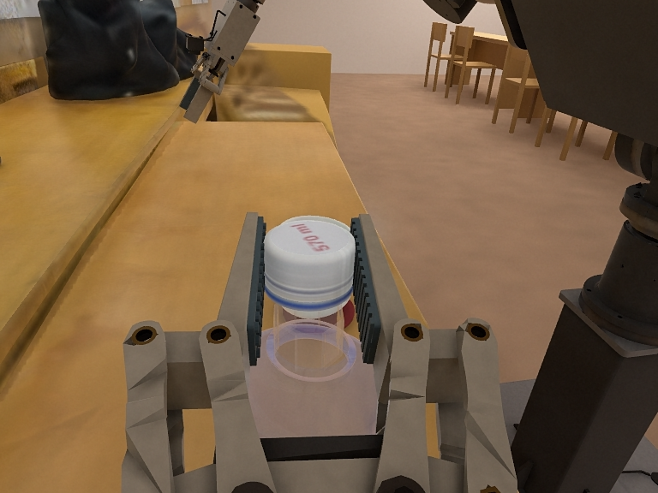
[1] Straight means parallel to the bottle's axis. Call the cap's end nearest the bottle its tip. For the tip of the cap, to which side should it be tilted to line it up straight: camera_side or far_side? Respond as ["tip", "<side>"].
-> ["tip", "far_side"]

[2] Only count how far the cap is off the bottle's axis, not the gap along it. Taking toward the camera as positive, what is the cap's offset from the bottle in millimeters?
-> -5.0 mm
